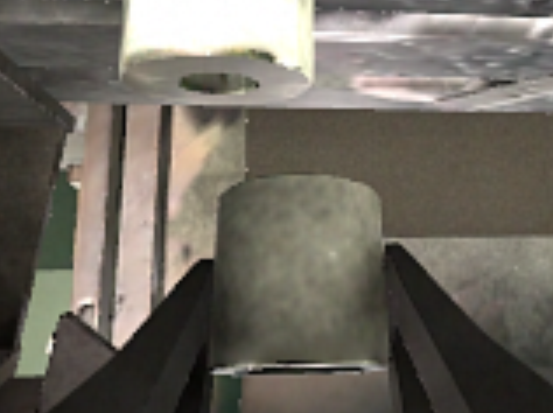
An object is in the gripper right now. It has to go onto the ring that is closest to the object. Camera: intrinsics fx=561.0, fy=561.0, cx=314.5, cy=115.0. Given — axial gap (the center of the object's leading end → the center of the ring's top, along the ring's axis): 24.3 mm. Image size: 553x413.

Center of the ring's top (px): (218, 84)
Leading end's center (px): (298, 201)
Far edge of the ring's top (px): (224, 106)
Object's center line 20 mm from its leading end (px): (299, 299)
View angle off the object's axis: 71°
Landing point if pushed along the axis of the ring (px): (298, 90)
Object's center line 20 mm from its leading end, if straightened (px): (298, 299)

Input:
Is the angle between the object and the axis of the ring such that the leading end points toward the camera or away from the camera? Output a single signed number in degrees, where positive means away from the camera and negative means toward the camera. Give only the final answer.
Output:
15

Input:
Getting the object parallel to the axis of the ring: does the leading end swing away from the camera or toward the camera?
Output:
Toward

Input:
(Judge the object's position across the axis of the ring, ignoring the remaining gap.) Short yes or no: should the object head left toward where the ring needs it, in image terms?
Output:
Yes

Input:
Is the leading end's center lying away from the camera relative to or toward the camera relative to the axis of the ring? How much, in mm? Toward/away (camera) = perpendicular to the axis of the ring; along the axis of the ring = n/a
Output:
Can't tell exactly from this view: probably between 2.0 mm toward and 9.0 mm away. A closer look or another angle would help.
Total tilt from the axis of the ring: 15°
